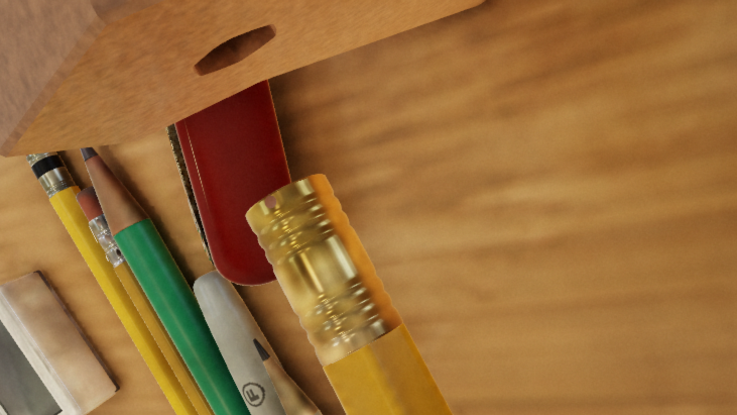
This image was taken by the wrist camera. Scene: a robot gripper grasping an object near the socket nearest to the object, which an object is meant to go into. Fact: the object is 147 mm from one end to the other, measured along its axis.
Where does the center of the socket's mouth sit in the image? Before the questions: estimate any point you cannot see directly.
(235, 50)

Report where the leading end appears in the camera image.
(284, 195)

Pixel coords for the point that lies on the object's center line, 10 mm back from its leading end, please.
(342, 305)

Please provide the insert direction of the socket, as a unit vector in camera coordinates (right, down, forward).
[-0.48, -0.88, -0.06]

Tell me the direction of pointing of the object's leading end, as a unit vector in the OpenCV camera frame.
[-0.47, -0.87, 0.12]

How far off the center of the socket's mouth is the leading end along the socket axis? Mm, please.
13.1 mm

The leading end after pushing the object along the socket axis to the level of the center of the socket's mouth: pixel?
(204, 50)

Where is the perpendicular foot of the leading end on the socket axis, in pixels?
(308, 183)

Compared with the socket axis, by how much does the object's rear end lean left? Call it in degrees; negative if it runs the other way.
+1

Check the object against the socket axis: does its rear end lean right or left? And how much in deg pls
1° left

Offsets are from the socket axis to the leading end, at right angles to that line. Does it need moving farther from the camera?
Yes.

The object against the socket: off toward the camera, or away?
toward the camera

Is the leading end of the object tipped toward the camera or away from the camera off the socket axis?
Away
